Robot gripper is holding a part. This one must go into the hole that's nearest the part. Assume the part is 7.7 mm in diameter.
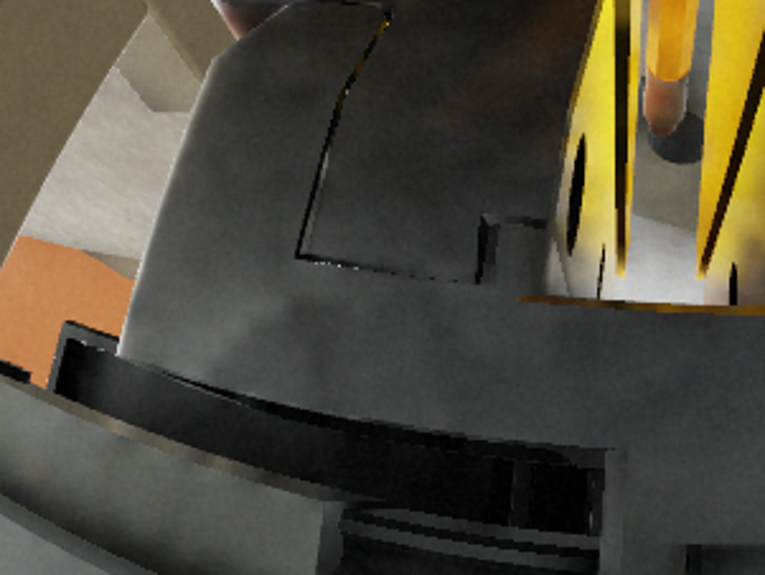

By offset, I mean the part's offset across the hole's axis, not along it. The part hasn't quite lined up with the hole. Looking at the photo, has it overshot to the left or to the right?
It has overshot to the left.

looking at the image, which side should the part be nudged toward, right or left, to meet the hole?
right

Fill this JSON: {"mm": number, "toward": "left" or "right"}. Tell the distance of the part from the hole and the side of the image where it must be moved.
{"mm": 3.8, "toward": "right"}

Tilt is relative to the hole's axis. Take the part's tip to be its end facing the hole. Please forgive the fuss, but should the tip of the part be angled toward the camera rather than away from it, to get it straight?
No

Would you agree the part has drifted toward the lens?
No

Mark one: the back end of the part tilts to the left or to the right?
left

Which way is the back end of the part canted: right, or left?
It's canted left.

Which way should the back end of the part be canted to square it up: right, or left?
It should be canted right.
